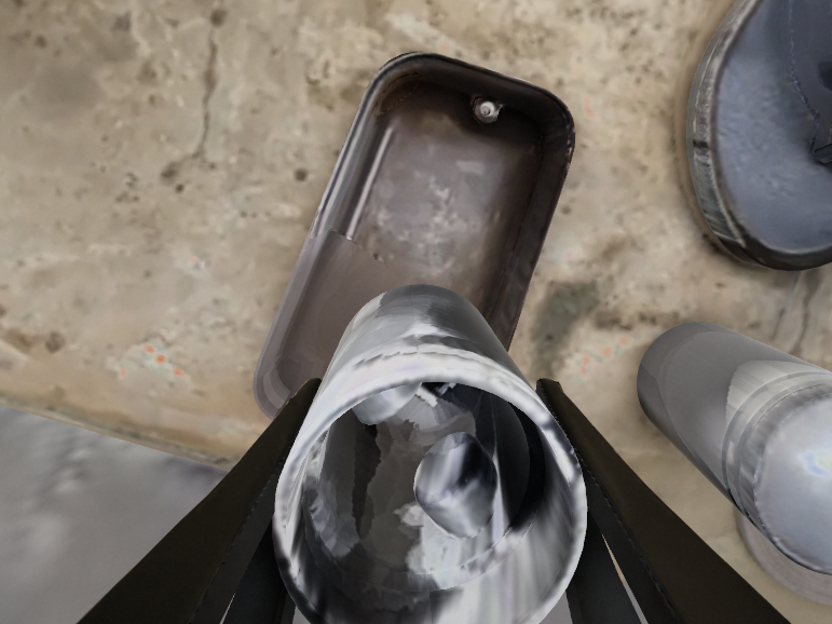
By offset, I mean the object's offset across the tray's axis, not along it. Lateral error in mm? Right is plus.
6 mm
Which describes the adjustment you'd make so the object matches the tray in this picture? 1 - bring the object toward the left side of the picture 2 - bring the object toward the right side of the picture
1
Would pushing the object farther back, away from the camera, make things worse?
Yes
